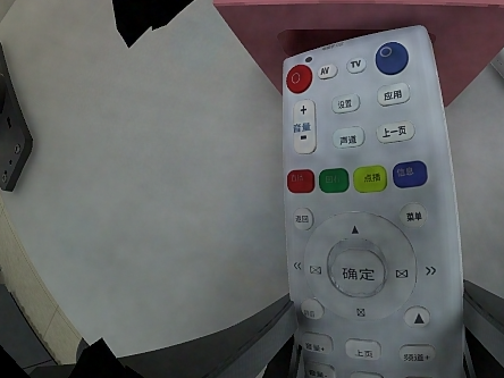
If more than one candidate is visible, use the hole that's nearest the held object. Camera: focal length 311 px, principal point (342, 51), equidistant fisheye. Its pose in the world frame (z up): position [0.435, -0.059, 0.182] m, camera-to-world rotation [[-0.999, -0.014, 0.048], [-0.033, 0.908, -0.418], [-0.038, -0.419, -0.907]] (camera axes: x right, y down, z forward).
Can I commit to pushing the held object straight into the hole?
No. Tilt the held object's tail end 6° to the left, pivoting on its leading end. Turn it 21° clockwise, as seen from its tail end. Shift the held object 0.0029 m away from the viewer. Then slide it straight in.
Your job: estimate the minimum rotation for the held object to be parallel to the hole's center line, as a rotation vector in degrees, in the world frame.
[-1, 0, -6]
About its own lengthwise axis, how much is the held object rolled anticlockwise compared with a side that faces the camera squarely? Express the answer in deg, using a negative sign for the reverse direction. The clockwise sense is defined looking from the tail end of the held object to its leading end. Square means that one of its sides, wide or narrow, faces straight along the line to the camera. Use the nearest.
19
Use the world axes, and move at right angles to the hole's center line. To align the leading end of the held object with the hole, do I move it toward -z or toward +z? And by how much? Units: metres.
-z, 0.0029 m
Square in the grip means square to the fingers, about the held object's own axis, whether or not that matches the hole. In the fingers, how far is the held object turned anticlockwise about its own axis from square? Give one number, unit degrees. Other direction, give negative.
18
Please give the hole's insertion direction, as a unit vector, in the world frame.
[0.00, -1.00, 0.00]
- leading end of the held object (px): (355, 47)
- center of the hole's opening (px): (356, 46)
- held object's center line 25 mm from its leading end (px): (362, 120)
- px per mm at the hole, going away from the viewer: 1.2
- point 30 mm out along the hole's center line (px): (354, 133)
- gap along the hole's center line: 0.0016 m
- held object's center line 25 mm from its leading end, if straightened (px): (354, 121)
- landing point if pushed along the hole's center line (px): (355, 43)
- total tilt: 6°
